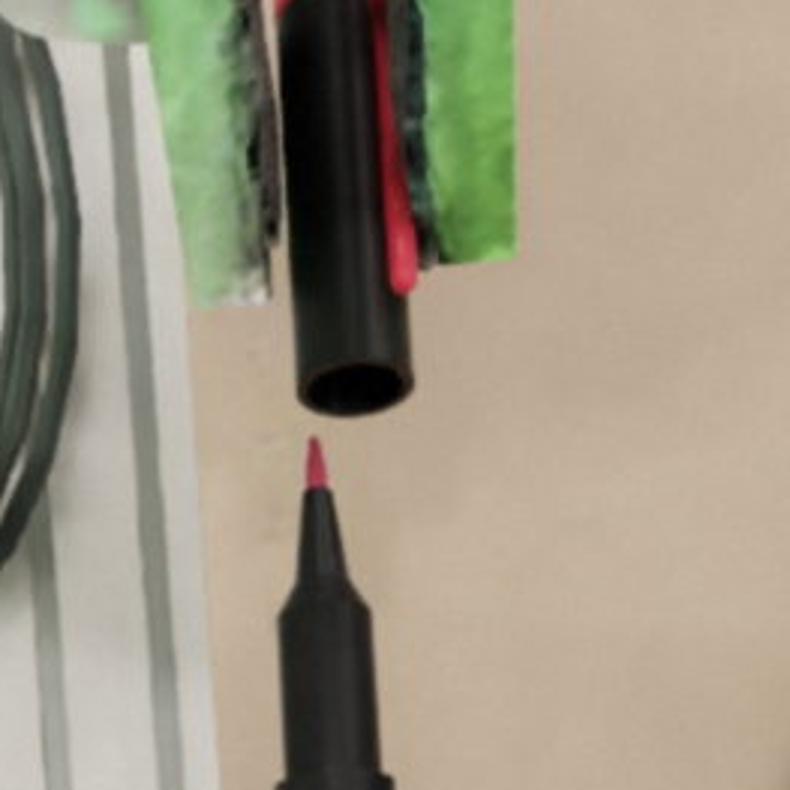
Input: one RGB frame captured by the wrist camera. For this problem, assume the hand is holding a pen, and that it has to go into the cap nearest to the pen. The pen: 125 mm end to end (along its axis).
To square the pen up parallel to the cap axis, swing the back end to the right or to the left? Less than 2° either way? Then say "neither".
neither
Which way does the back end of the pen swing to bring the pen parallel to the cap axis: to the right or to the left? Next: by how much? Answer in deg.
0°
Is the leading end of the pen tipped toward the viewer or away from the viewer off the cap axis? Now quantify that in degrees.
1° toward
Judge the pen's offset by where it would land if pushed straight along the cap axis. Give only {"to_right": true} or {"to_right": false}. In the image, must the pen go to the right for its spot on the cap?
{"to_right": true}
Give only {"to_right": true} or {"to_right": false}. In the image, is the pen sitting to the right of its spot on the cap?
{"to_right": false}
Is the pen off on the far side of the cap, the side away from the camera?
No
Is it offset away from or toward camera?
Toward
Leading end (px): [314, 436]
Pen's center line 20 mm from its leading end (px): [327, 661]
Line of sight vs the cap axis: 64°
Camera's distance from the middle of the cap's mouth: 17.6 cm
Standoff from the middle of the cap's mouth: 0.58 cm
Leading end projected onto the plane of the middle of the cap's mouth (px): [309, 371]
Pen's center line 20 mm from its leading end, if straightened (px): [328, 660]
